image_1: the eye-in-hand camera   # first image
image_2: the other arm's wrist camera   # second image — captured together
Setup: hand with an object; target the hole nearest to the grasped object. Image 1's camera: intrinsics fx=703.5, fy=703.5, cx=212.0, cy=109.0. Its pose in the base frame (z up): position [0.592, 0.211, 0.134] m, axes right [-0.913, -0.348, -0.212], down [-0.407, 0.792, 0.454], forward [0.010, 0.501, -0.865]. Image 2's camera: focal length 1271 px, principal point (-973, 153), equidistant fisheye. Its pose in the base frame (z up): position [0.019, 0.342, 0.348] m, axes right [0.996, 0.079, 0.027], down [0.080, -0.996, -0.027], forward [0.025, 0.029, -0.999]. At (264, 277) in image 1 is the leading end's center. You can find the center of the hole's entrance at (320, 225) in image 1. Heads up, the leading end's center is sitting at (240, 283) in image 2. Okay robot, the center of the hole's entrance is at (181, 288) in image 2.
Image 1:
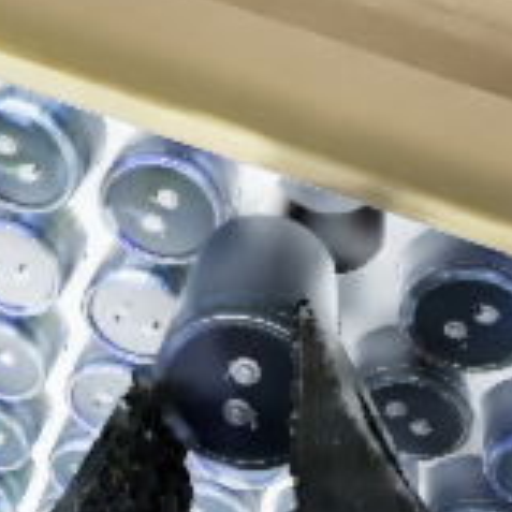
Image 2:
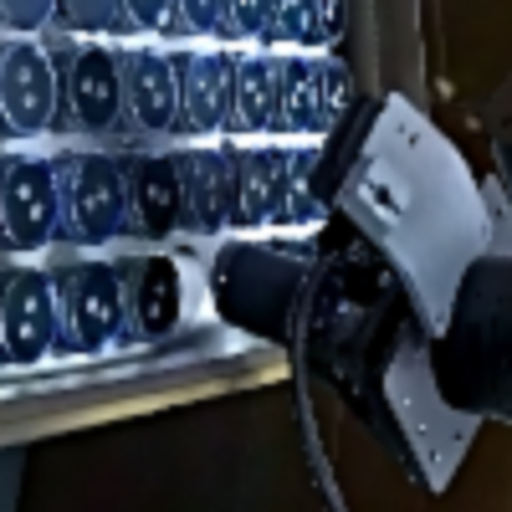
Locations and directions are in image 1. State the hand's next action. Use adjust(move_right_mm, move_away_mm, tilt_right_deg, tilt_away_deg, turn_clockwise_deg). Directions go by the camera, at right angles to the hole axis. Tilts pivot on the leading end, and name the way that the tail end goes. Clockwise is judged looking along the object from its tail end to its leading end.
adjust(13.1, -0.5, -1, 13, 0)
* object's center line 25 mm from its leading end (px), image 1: (254, 328)
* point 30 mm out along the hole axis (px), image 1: (311, 292)
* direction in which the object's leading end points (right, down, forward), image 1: [0.17, -0.25, 0.95]
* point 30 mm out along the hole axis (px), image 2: (229, 292)
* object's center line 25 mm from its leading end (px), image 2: (280, 298)
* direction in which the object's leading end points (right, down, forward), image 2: [-0.05, -0.19, 0.98]
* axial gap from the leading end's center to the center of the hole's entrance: 27.4 mm
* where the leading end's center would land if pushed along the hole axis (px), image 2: (196, 280)
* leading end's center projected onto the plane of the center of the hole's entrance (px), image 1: (277, 217)
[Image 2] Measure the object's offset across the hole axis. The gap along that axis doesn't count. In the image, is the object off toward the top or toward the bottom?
Top
